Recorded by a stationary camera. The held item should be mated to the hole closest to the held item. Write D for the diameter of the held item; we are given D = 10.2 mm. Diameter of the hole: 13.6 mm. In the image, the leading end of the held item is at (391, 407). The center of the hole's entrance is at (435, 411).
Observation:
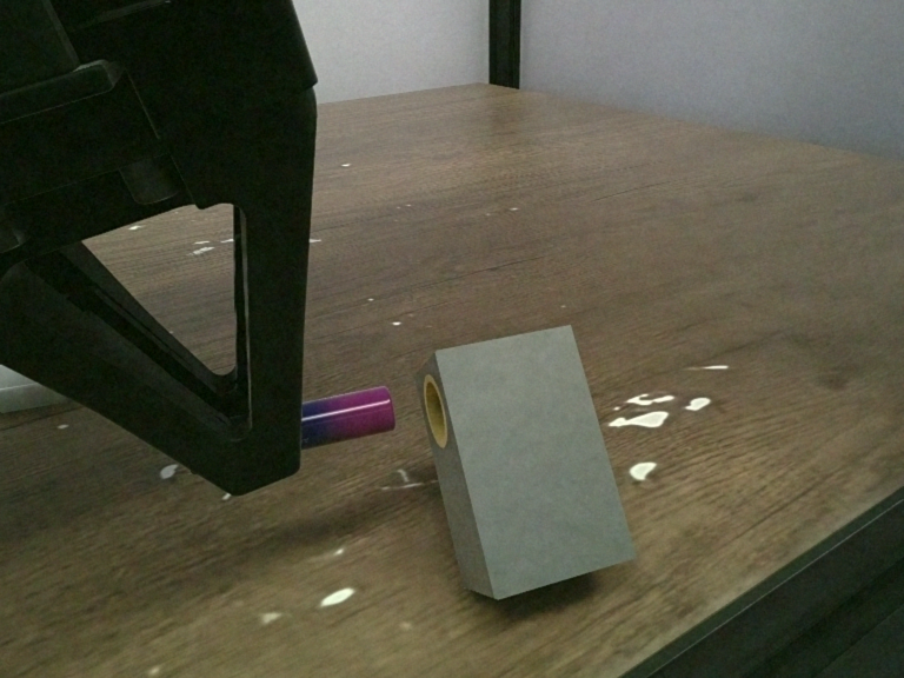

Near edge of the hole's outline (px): (442, 409)
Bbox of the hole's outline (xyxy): [426, 381, 444, 440]
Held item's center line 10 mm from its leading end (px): (347, 417)
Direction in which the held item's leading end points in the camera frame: [0.95, -0.18, 0.25]
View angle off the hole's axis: 76°
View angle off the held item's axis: 81°
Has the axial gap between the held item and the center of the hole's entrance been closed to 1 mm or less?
No
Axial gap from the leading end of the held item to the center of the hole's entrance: 10 mm
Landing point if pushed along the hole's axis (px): (432, 399)
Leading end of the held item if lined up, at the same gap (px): (393, 419)
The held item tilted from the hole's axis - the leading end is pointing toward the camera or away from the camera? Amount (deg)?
Toward, 1°
